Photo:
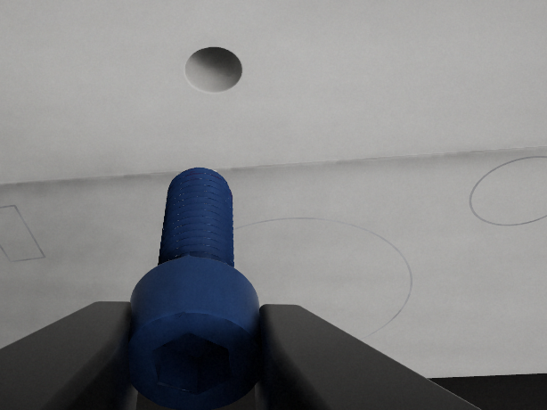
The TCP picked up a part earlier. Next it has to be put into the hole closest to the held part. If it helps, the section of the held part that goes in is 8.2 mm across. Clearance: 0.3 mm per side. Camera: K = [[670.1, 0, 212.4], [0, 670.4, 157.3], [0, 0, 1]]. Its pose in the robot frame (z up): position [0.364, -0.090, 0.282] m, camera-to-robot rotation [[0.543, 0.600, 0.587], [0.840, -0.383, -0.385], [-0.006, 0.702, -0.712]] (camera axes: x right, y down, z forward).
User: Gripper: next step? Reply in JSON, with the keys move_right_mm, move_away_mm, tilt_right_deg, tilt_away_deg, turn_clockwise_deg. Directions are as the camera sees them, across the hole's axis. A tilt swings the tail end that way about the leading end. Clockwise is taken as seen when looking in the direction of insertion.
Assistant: {"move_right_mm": 1.6, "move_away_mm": 2.8, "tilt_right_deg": 0, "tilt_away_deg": 14, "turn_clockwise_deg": 0}
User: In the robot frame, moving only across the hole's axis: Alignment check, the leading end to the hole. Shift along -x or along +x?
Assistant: +x
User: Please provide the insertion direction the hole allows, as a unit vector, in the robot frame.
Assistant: [0.00, 0.00, -1.00]
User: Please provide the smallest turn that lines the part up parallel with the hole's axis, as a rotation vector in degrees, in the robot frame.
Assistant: [8, 12, 0]
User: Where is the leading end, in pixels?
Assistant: [199, 194]
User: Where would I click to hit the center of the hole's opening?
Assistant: [213, 71]
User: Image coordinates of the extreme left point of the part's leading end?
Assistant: [167, 194]
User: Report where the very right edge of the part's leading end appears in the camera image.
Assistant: [232, 195]
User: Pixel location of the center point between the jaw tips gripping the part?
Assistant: [208, 334]
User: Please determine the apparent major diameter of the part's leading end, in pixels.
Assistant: 65 px
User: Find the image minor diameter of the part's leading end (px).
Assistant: 54 px
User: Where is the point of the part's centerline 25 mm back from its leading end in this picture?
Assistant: [194, 341]
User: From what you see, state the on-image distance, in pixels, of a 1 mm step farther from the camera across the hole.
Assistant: 5.0
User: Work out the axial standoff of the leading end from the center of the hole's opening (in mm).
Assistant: 29.4 mm
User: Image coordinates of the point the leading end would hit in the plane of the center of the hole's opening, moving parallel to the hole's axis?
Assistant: [203, 56]
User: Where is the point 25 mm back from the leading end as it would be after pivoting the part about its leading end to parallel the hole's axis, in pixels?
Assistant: [194, 380]
